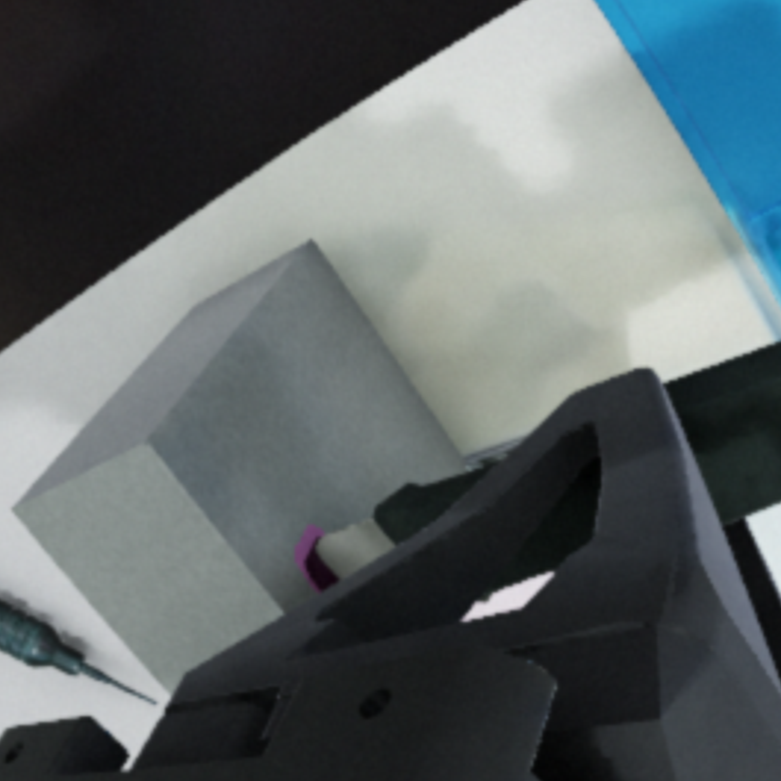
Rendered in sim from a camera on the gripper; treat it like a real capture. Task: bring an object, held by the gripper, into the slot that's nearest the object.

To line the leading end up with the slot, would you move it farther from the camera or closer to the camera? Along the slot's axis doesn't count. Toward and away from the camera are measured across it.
farther
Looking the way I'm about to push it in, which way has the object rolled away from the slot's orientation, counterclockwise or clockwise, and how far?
Counterclockwise, 9.7°.
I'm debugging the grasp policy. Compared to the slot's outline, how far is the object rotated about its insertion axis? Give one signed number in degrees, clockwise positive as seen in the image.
-9.7°
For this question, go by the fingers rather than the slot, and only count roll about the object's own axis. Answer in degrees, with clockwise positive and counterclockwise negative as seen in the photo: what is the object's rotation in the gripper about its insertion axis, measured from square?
-6.2°
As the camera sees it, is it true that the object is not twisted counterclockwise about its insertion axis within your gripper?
No
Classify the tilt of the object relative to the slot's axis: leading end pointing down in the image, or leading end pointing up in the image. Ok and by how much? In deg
0.9 degrees up
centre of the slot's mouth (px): [353, 603]
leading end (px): [342, 579]
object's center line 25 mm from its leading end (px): [457, 541]
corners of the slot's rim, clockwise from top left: [319, 531], [401, 637], [387, 674], [301, 566]
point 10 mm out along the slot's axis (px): [397, 589]
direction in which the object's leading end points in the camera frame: [-0.79, 0.37, 0.49]
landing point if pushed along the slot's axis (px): [331, 583]
